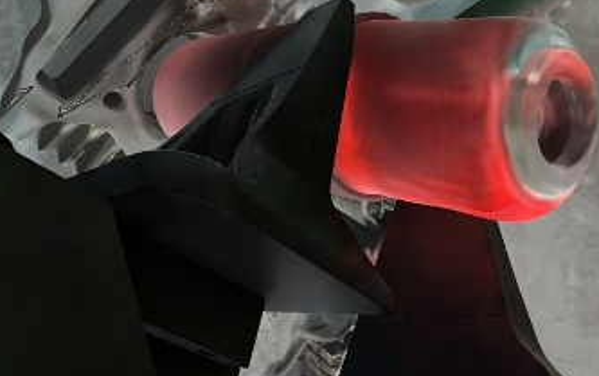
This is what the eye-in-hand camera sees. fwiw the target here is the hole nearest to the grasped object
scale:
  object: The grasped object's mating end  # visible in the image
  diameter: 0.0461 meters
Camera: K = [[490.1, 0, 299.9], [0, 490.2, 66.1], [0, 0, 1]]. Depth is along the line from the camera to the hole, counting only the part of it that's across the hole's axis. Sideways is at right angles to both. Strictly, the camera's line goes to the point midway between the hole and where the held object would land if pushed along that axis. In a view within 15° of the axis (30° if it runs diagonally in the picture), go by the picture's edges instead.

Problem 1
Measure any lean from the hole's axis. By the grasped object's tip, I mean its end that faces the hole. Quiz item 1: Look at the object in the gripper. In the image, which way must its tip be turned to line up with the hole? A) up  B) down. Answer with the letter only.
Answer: A
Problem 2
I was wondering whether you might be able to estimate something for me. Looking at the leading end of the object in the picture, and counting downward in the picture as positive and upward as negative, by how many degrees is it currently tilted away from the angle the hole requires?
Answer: +10°
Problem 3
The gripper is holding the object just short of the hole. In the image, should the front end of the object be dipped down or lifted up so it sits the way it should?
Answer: up
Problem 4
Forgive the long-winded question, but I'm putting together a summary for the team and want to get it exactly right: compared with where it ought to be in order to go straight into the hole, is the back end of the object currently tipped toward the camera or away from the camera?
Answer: Away
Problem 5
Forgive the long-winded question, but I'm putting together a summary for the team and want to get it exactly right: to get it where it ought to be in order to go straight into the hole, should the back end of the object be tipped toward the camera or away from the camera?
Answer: Toward
